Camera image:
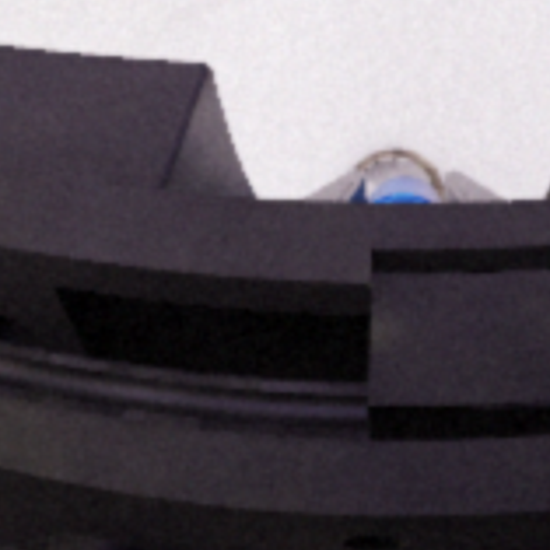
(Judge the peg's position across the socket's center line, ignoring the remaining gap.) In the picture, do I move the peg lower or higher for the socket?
Move it higher in the picture.
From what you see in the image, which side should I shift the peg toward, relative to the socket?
The left
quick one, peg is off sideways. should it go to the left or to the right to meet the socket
to the left
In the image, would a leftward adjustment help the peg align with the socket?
Yes
